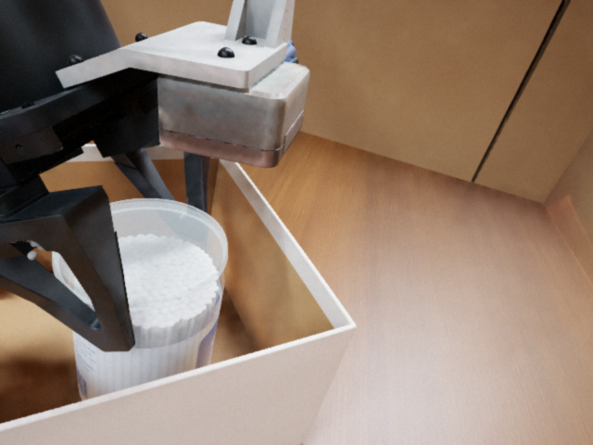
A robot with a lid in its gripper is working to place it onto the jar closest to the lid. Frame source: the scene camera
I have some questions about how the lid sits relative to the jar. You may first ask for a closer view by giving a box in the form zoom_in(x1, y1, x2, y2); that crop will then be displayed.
zoom_in(40, 130, 300, 390)
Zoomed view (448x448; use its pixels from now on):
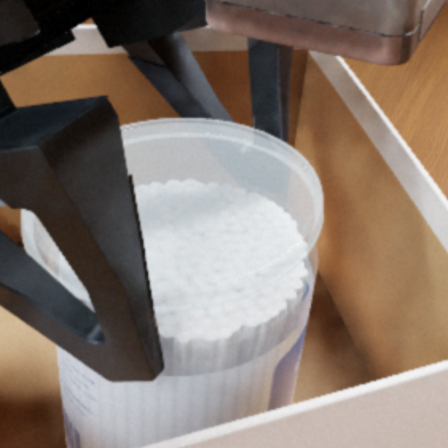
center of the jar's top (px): [191, 250]
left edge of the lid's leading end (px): [24, 214]
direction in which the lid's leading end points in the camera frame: [-0.15, 0.82, 0.56]
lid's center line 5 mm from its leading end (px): [181, 195]
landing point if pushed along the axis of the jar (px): [180, 246]
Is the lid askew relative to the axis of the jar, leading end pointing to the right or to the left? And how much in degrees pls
4.0° right
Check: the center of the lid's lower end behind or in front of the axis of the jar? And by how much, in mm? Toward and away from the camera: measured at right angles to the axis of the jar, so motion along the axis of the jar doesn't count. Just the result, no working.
1.4 mm behind
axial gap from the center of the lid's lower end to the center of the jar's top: 14.6 mm
